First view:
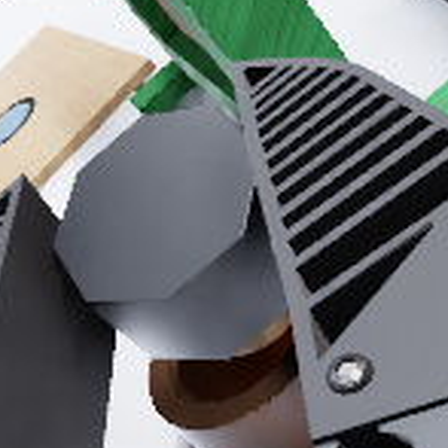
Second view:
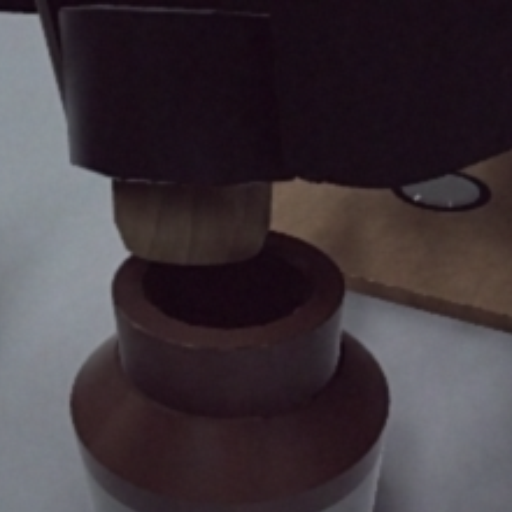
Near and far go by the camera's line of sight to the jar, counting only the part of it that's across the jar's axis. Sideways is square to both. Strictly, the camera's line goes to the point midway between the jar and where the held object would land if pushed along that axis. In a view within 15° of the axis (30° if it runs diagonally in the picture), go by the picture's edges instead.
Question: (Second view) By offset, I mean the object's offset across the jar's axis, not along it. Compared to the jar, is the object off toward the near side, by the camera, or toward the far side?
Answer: Toward the far side, 1.8 mm.
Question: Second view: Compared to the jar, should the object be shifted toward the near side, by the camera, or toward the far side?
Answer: Toward the near side, 1.8 mm.
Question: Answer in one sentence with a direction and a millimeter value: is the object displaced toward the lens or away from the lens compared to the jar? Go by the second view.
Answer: It is displaced 1.8 mm away from the lens.
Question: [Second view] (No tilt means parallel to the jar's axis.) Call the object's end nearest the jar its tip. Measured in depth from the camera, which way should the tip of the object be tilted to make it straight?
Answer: Away from the camera
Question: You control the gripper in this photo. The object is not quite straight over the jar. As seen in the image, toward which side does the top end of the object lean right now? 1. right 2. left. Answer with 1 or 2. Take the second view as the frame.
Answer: 1
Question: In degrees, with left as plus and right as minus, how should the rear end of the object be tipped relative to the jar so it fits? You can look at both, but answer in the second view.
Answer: +3°
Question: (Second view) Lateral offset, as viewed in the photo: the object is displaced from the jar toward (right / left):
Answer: Left
